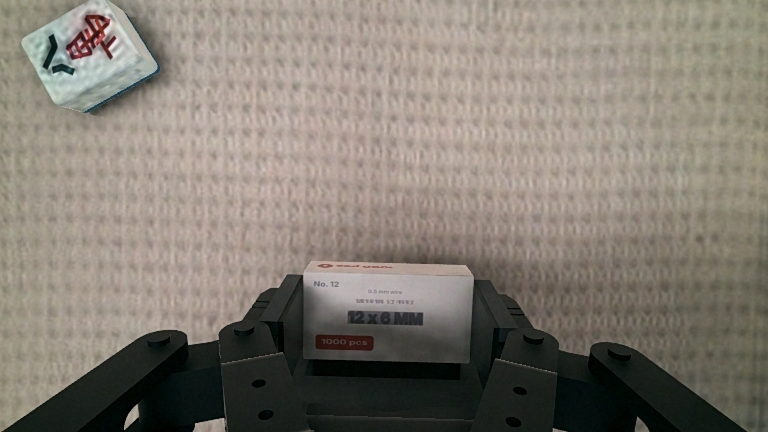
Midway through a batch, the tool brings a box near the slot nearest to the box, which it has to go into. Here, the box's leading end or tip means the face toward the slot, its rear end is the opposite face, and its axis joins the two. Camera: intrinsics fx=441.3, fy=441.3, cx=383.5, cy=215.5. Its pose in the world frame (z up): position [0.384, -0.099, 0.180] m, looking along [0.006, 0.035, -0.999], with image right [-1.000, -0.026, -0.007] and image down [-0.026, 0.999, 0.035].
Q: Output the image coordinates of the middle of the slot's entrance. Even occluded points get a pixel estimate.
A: x=386, y=363

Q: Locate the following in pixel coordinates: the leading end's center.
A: x=386, y=351

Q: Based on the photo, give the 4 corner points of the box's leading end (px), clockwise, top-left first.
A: x=310, y=340, x=462, y=344, x=469, y=364, x=302, y=359

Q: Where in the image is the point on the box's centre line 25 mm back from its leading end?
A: x=388, y=282

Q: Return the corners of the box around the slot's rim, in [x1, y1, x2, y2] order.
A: [304, 348, 468, 380]

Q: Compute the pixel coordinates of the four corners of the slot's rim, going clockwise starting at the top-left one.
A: x=312, y=348, x=461, y=353, x=468, y=380, x=304, y=375

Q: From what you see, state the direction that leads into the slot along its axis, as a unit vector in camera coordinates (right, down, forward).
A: [-0.02, 0.96, 0.28]

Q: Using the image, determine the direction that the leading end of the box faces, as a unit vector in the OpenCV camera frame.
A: [-0.03, 0.99, 0.13]

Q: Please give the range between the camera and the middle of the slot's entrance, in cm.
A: 16.7 cm

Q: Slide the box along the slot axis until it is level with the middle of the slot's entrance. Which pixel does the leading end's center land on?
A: x=385, y=369

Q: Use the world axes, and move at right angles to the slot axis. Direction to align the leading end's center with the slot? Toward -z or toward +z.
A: -z

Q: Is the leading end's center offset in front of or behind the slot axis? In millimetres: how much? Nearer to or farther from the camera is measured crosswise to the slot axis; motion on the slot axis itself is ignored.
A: In front, 3.5 mm

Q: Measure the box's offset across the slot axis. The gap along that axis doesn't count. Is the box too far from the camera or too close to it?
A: Too close to the camera, by 3.5 mm.

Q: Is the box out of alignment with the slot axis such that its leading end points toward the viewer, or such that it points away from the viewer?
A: Toward

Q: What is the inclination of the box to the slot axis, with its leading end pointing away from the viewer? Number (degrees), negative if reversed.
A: -9

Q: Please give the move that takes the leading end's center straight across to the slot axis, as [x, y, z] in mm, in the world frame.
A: [-0.2, -0.9, -3.4]

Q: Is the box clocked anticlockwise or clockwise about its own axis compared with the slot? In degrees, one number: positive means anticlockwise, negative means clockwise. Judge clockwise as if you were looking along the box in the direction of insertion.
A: 0

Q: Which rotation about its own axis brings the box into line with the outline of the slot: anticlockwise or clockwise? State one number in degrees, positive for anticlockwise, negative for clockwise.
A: 0

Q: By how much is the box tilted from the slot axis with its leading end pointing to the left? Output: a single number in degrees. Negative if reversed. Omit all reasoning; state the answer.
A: 0

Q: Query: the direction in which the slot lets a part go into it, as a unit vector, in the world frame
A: [0.00, 0.97, -0.25]

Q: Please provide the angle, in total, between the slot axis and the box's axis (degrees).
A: 9°
